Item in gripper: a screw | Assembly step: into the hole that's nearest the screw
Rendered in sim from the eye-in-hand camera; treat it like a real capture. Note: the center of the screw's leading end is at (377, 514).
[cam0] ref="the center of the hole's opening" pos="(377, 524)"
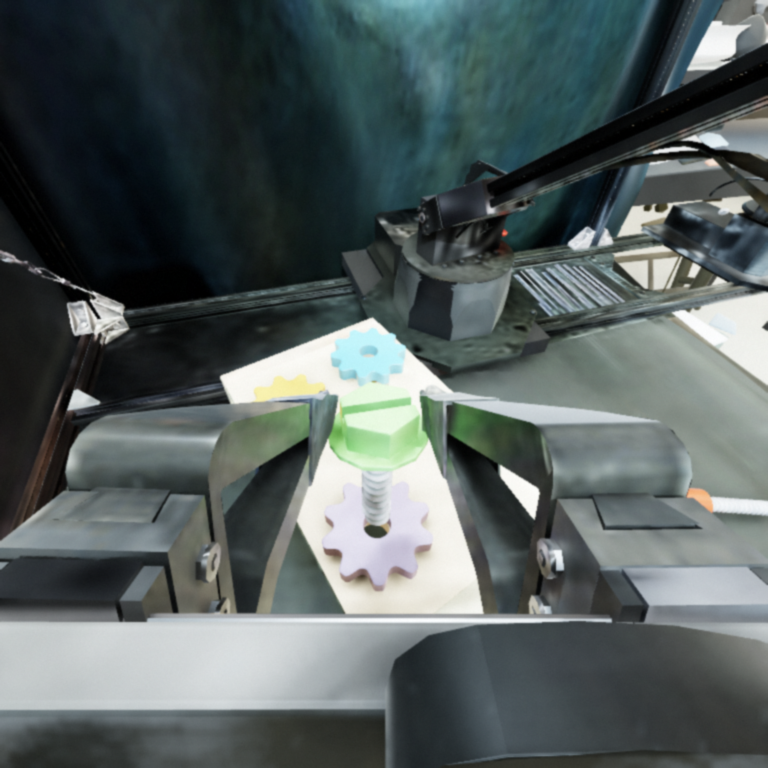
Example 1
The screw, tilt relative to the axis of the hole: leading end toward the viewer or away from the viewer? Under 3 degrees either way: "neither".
toward
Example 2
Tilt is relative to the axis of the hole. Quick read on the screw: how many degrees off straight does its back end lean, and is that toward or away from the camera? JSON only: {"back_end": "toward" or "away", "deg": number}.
{"back_end": "away", "deg": 9}
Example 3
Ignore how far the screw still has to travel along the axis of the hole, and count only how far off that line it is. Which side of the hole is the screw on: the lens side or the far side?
the lens side
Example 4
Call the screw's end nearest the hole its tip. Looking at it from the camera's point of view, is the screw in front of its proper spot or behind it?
front
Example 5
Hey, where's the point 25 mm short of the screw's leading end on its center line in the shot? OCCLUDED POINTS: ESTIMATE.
(378, 475)
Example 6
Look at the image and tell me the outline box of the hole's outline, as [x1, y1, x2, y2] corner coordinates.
[363, 511, 390, 538]
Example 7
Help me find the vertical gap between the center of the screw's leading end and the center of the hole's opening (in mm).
25
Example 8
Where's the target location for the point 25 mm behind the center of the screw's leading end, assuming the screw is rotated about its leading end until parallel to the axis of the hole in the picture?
(377, 484)
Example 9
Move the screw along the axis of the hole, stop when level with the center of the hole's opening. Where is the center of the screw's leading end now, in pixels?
(377, 538)
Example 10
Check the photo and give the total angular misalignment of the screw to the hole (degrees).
9
